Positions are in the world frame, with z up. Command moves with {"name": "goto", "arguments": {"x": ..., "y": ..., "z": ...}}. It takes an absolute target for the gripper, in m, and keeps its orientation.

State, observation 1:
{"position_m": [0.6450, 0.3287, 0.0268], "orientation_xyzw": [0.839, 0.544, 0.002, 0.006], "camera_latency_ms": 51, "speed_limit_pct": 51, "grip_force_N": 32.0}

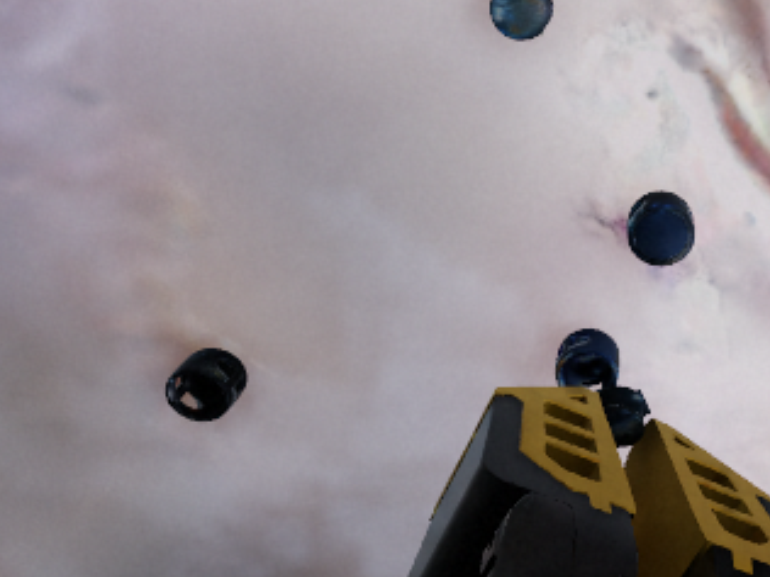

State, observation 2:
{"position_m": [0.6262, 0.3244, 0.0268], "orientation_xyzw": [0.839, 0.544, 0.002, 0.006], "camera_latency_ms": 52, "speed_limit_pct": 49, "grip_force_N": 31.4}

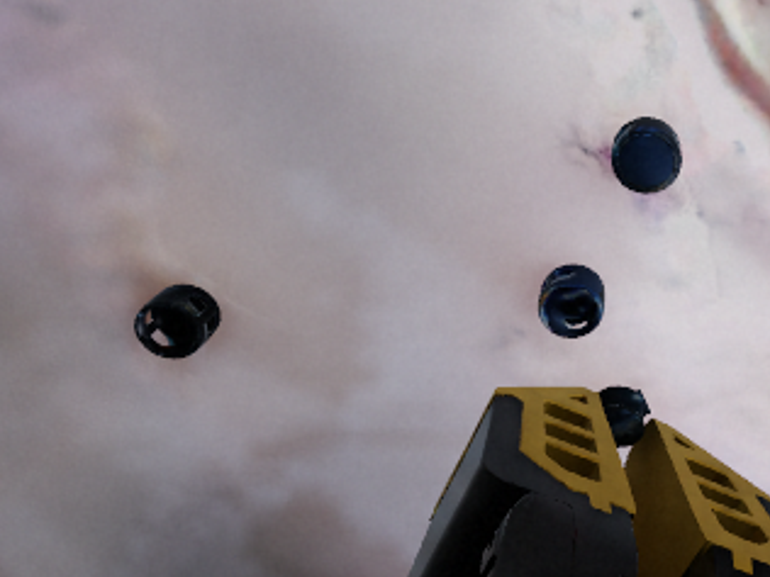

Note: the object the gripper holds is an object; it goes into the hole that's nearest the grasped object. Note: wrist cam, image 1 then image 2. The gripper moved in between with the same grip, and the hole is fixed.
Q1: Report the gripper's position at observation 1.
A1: [0.6450, 0.3287, 0.0268]
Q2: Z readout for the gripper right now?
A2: 0.0268 m
